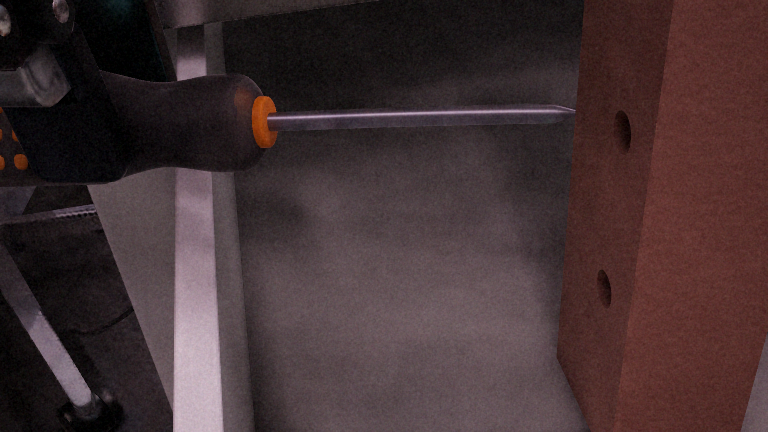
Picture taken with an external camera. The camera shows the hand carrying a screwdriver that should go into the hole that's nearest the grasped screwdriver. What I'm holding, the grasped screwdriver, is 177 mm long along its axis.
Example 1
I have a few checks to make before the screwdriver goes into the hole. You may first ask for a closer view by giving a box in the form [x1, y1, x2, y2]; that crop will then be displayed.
[490, 0, 760, 270]
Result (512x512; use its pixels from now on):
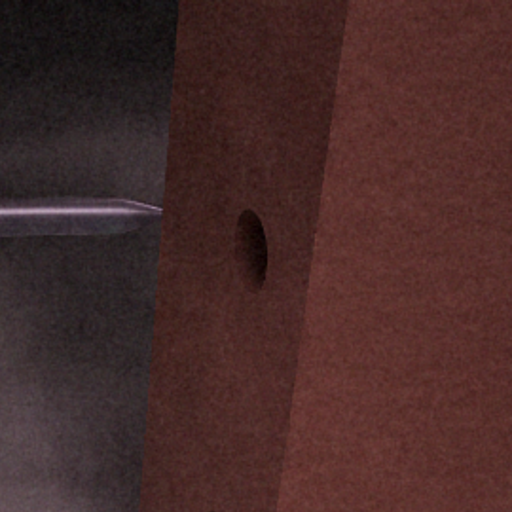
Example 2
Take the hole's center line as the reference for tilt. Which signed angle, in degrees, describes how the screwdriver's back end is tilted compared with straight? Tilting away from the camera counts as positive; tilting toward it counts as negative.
+16°
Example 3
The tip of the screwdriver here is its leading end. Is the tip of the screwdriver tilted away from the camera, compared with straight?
No
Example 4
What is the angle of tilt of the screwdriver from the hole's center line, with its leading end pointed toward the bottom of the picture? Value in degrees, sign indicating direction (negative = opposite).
5
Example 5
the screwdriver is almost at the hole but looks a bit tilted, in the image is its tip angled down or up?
its tip is angled down.
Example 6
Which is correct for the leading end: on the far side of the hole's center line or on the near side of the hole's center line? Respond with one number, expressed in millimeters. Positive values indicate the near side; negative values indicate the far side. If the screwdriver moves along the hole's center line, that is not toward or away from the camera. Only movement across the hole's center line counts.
-2.7
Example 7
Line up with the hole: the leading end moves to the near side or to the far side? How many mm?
near side, 2.7 mm
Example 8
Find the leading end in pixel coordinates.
[161, 213]
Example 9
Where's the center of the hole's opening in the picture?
[250, 251]
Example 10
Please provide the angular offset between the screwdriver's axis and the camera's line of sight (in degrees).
88 deg
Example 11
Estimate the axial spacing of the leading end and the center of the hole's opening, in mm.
8.9 mm
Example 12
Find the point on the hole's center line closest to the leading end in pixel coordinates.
[174, 260]
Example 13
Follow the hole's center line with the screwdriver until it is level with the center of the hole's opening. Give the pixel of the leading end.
[237, 204]
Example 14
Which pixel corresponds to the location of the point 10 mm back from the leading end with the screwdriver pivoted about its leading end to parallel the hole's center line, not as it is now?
[76, 222]
